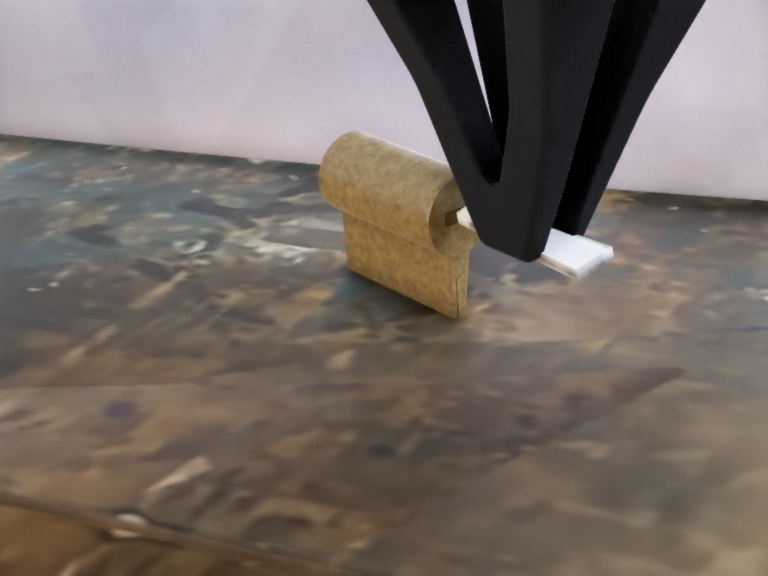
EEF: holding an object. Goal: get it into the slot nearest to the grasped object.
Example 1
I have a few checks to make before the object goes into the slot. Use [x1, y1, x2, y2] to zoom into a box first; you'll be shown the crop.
[400, 160, 500, 260]
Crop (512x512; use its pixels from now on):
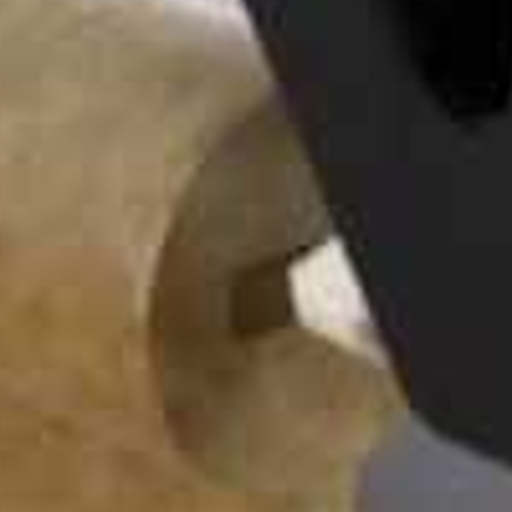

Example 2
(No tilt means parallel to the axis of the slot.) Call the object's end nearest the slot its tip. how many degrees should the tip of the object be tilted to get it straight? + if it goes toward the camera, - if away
+4°

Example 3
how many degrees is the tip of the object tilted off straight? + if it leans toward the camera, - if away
-4°

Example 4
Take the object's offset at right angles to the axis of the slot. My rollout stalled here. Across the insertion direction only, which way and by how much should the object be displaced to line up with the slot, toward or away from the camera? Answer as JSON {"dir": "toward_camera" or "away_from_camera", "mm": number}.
{"dir": "away_from_camera", "mm": 1}

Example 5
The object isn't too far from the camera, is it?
No, it isn't.

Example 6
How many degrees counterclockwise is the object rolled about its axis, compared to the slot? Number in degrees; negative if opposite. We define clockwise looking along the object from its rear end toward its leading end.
12

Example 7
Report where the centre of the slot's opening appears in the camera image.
(312, 281)

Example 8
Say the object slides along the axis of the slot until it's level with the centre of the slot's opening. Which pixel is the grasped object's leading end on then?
(302, 245)

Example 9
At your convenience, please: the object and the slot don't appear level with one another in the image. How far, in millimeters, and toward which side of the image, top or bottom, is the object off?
Toward the top, 1 mm

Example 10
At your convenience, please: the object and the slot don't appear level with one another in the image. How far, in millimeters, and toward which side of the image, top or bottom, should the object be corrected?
Toward the bottom, 1 mm

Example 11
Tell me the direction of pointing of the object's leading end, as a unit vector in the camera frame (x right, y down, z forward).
[-0.58, -0.29, 0.76]
